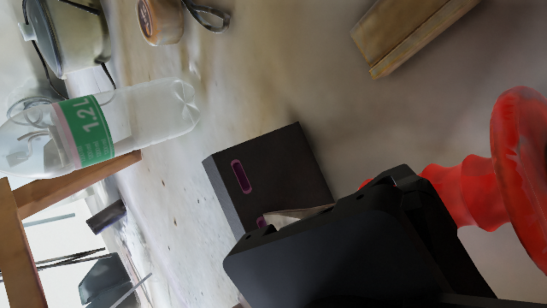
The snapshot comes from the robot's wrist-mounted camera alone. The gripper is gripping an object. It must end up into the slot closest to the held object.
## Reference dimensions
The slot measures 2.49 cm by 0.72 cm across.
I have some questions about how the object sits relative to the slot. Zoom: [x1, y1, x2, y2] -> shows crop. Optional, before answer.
[230, 190, 330, 290]
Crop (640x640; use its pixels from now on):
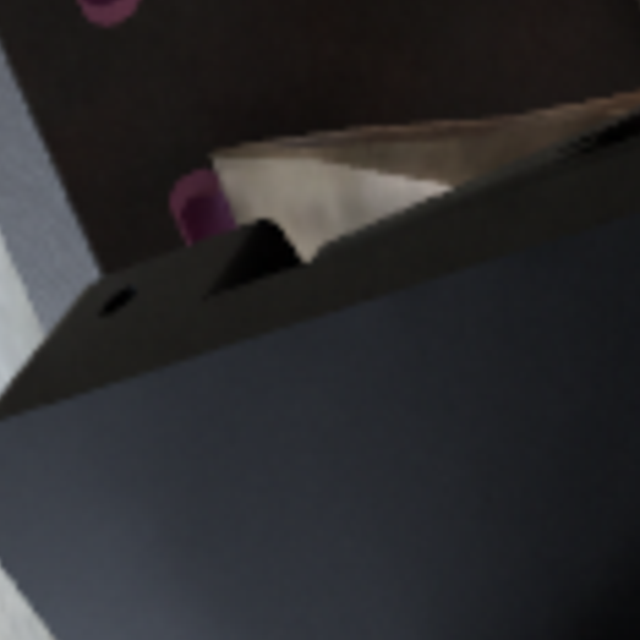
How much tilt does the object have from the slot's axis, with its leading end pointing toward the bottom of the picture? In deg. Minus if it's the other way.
1
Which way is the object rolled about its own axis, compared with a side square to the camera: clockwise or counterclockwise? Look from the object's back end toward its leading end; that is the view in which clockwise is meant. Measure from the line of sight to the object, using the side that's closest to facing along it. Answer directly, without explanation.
Counterclockwise
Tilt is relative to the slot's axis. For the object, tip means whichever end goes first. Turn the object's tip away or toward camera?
away
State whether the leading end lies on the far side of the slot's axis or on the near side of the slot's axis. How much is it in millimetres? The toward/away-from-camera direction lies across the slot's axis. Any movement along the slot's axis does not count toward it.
0.6 mm to the near side
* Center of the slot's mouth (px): (236, 281)
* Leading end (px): (246, 239)
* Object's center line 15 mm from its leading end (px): (315, 228)
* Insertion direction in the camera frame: [-0.47, 0.24, 0.85]
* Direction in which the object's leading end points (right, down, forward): [-0.58, 0.25, 0.78]
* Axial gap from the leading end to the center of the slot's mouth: 4.9 mm
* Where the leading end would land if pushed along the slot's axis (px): (228, 241)
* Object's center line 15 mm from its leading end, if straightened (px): (303, 231)
